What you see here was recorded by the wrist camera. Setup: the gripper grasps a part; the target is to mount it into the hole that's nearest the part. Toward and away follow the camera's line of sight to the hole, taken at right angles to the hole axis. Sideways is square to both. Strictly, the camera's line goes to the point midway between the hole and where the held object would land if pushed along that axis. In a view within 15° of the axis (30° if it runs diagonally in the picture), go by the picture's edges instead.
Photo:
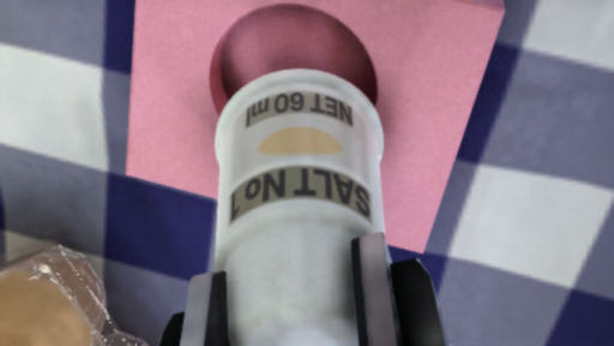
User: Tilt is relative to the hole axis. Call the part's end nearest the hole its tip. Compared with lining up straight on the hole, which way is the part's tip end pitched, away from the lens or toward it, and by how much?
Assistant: Toward the lens, 3.1°

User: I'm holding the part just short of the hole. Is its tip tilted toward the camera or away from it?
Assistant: Toward the camera.

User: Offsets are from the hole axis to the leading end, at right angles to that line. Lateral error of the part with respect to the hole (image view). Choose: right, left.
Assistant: Right

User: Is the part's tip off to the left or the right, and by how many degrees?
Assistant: The left, 14.5°

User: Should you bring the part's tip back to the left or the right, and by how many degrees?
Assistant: The right, 14.5°

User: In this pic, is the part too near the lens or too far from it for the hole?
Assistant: Too far

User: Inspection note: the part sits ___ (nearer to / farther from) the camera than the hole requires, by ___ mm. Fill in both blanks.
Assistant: Farther from, 9.0 mm

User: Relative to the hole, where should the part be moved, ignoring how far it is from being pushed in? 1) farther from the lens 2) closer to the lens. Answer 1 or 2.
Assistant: 2
